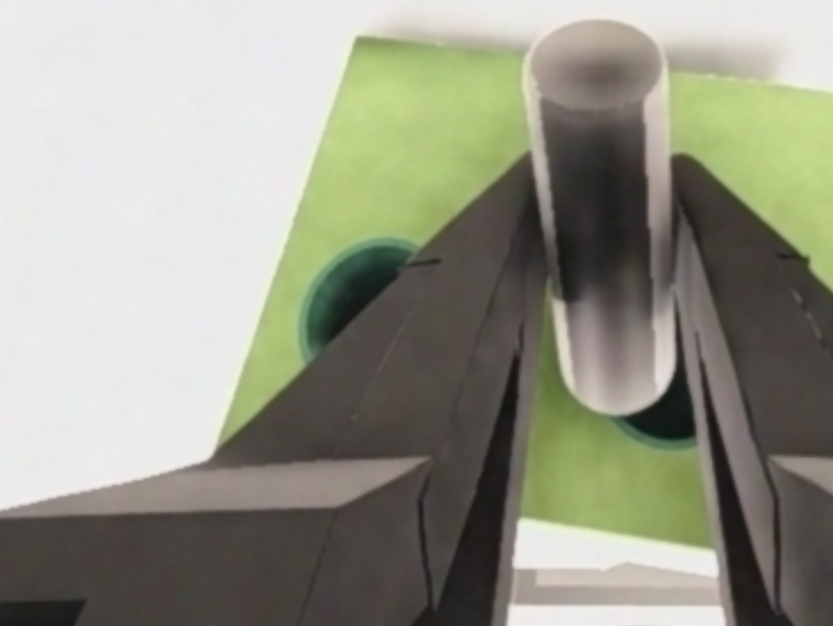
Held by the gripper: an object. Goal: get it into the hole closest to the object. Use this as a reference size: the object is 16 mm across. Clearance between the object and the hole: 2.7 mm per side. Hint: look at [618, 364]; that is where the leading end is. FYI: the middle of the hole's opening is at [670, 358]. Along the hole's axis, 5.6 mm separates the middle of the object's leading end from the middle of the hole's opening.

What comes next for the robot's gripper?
Tilt the object's rear end 19 deg down in the image, pivoting on its leading end. Move the object 7.7 mm right and 1.9 mm up in the image. Then guide it straight in.

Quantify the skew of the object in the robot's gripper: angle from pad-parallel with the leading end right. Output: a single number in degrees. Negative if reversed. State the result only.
1

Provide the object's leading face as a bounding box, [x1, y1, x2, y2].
[563, 314, 674, 419]

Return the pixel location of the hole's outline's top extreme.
[667, 283]

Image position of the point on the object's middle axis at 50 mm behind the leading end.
[598, 114]

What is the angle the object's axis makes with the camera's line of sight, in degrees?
31 deg

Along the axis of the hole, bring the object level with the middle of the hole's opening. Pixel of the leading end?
[618, 373]
